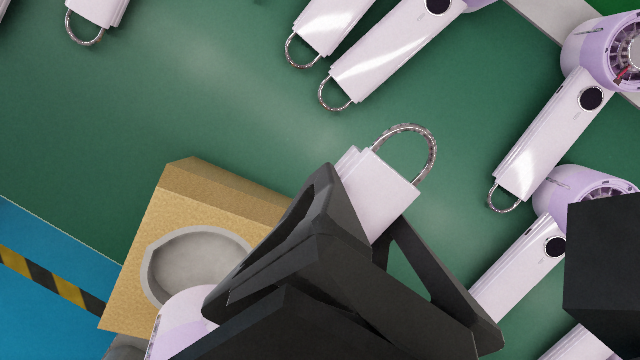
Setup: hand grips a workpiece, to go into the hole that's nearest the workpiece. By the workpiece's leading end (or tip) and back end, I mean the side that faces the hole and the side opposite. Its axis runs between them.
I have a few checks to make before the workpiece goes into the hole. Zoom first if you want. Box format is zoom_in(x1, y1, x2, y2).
zoom_in(40, 110, 290, 360)
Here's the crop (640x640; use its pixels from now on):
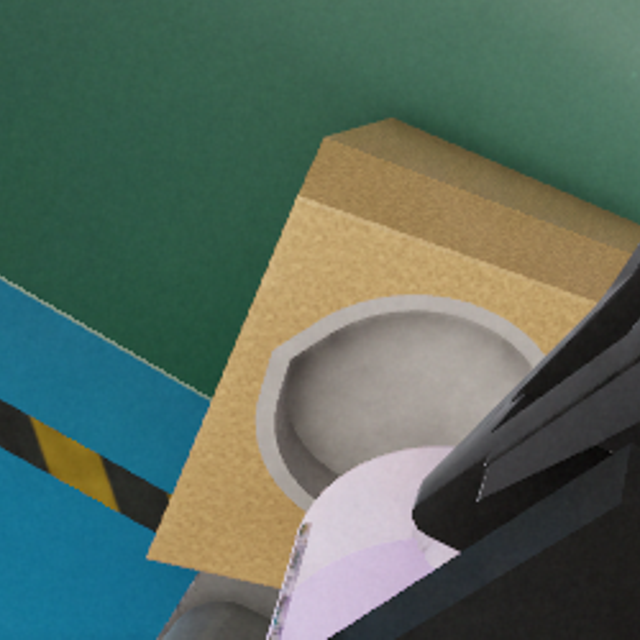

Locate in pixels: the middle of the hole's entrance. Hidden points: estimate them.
(414, 424)

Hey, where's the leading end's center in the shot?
(437, 550)

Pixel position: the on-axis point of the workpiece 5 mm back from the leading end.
(435, 566)

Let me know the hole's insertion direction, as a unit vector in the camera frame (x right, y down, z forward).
[-0.19, -0.39, 0.90]

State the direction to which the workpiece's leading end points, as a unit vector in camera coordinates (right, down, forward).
[-0.17, -0.40, 0.90]

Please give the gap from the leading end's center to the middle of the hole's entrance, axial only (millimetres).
34.8 mm

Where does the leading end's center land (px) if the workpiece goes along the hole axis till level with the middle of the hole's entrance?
(445, 456)

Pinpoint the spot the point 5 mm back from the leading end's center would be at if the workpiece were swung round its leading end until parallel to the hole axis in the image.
(436, 565)

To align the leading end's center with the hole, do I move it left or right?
Left

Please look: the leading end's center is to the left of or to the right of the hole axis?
Right

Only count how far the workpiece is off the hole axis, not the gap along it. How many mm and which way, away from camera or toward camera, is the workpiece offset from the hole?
10.0 mm away from the camera.

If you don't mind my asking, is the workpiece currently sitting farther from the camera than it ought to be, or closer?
farther
